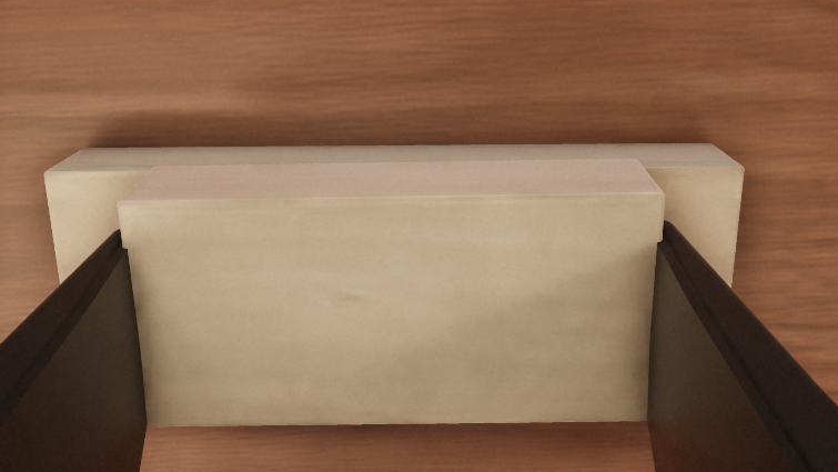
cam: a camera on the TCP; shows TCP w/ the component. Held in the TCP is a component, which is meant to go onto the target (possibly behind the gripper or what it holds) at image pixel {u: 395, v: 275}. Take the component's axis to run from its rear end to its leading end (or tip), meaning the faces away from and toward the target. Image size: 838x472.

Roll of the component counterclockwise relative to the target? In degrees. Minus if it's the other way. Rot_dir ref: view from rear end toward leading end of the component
0
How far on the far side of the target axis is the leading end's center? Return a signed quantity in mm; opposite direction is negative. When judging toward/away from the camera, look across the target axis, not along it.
-2.0
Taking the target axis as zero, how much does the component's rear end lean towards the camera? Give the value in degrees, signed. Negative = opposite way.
-1
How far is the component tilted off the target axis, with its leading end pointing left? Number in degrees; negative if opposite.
0
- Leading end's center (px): (397, 268)
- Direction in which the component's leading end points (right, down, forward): [0.00, -0.33, 0.95]
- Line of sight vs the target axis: 21 degrees
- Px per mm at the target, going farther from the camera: 7.1
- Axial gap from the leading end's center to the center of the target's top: 2.7 mm
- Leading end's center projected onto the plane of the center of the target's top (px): (398, 261)
